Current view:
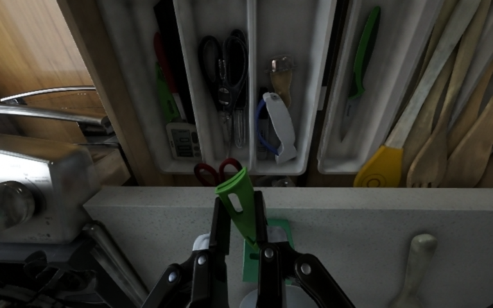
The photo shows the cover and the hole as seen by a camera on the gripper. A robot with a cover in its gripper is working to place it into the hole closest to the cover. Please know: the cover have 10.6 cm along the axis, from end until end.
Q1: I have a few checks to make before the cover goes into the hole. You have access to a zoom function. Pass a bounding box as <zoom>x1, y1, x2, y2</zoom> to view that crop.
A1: <zoom>200, 200, 300, 300</zoom>
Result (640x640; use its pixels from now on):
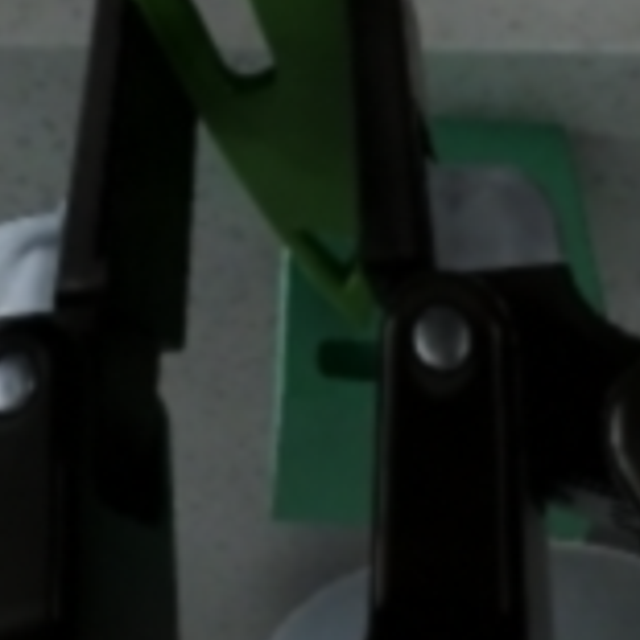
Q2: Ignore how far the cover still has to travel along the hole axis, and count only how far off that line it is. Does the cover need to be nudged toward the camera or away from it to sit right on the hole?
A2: Toward it
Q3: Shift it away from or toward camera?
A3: Toward
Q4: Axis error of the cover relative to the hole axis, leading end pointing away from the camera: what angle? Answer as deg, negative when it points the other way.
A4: 6
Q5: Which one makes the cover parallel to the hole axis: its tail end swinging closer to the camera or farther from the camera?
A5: Farther
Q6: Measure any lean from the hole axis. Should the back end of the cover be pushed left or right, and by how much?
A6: Right, 13°
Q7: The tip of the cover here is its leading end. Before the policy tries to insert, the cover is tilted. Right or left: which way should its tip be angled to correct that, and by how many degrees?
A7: Left, 13 degrees
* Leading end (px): (362, 317)
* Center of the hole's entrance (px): (364, 360)
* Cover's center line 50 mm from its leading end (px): (306, 128)
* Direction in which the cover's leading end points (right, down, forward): [0.19, 0.83, 0.53]
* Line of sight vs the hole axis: 29 degrees
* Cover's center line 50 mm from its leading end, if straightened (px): (392, 107)
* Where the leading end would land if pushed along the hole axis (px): (358, 344)
